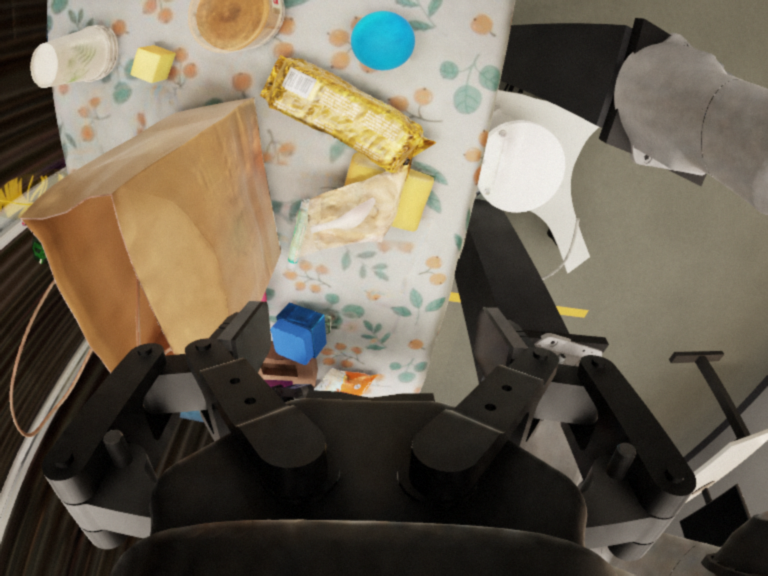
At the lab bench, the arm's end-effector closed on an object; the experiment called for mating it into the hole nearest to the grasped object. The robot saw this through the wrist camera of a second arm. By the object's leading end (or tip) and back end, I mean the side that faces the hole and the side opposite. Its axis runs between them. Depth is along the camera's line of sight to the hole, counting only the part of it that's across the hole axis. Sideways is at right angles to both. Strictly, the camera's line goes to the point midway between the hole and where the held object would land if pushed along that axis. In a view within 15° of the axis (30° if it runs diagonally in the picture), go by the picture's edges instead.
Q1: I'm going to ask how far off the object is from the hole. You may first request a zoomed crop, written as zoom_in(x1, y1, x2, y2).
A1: zoom_in(250, 350, 350, 450)
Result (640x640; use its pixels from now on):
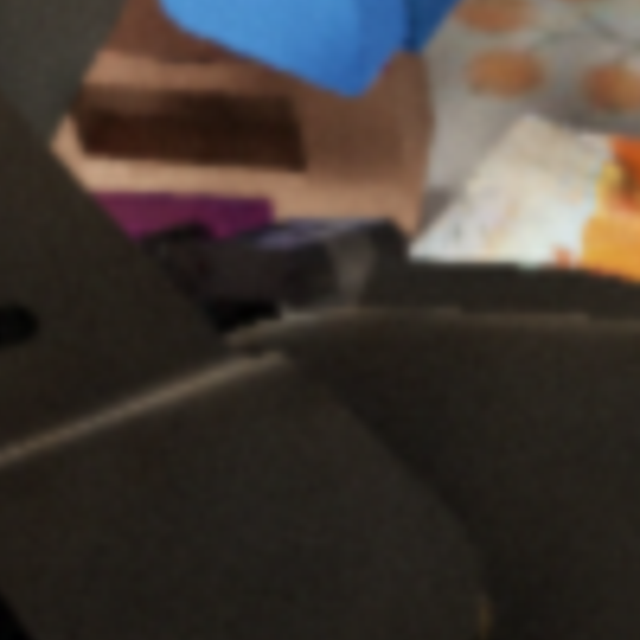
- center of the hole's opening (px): (184, 128)
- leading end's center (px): (155, 245)
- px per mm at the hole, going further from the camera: 2.2
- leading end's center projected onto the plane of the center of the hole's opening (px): (181, 140)
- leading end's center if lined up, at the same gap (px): (158, 232)
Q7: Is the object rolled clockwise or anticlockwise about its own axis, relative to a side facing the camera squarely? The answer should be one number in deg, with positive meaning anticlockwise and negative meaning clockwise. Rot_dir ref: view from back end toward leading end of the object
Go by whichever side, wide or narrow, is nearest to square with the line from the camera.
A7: +20.0
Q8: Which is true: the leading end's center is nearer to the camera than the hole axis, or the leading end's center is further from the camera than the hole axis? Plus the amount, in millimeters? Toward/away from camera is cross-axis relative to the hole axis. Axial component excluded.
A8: Hard to tell from this view: probably between 0 mm and 12 mm further. I'd look again from closer, or from another side.
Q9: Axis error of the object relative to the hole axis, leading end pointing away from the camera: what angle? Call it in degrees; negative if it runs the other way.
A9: +24.4
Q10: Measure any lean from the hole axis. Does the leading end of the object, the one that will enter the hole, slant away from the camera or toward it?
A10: away
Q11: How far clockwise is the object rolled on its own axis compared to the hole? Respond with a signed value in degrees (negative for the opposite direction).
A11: +2.3
